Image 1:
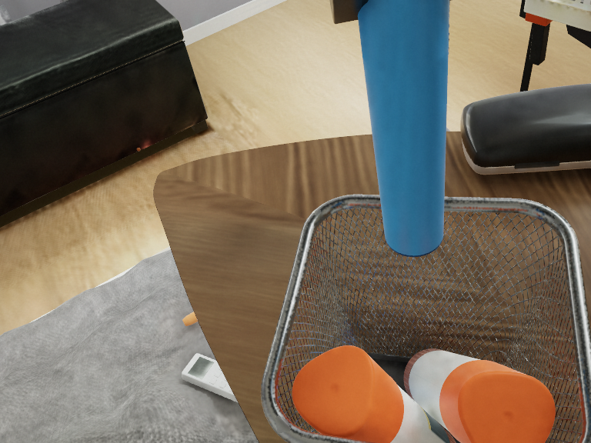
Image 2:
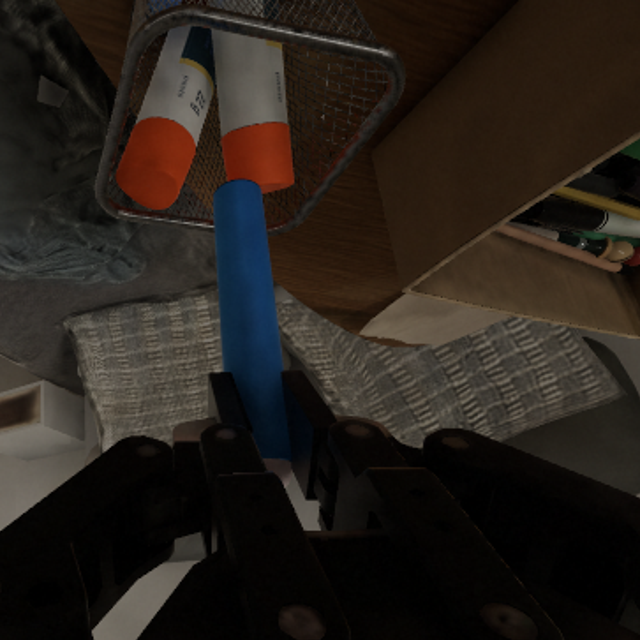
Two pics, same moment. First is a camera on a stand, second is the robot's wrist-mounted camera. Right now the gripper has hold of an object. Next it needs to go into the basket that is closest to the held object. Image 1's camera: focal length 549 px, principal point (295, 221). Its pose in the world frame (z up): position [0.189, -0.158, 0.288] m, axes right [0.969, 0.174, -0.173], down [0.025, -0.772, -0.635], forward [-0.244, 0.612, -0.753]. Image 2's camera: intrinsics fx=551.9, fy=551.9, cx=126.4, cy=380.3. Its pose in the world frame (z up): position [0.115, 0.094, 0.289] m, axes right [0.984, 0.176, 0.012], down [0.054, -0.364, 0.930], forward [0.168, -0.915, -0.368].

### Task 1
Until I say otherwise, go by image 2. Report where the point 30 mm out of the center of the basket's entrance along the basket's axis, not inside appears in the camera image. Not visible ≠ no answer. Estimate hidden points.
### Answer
(238, 215)
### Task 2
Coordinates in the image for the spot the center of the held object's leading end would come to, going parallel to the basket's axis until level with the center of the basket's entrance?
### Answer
(230, 134)
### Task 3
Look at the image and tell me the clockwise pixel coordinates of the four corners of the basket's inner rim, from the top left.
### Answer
(149, 17), (411, 69), (283, 235), (100, 212)
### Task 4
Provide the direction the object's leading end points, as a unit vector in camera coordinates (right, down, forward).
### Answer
[0.00, -0.92, 0.39]
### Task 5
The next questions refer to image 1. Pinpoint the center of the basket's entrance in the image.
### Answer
(425, 307)
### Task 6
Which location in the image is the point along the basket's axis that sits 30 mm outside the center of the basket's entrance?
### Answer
(425, 253)
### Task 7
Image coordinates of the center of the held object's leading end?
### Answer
(413, 234)
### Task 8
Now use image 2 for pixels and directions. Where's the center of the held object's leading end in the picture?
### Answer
(236, 196)
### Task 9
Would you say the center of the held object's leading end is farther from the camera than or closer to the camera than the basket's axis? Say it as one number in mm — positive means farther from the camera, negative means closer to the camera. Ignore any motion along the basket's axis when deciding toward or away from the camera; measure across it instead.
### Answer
-8.8
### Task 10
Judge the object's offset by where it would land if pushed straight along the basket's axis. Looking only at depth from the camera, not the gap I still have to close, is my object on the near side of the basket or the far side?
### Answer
It's on the near side.
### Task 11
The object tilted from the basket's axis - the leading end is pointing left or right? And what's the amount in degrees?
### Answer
1 degree right
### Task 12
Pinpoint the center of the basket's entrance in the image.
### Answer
(232, 151)
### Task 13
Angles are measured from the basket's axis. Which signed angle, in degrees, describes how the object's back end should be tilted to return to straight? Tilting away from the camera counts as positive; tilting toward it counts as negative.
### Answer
+2°
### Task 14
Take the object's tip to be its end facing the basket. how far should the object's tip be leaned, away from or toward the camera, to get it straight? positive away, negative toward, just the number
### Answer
-2°
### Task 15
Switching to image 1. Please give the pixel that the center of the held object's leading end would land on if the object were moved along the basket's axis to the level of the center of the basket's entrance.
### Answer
(414, 286)
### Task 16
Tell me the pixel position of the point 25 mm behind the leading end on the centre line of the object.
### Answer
(410, 174)
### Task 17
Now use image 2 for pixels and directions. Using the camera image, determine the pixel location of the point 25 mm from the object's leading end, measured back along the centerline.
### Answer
(242, 254)
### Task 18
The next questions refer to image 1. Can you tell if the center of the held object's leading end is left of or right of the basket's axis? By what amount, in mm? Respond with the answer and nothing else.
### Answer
3.3 mm left
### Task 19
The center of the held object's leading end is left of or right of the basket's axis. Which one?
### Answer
Left
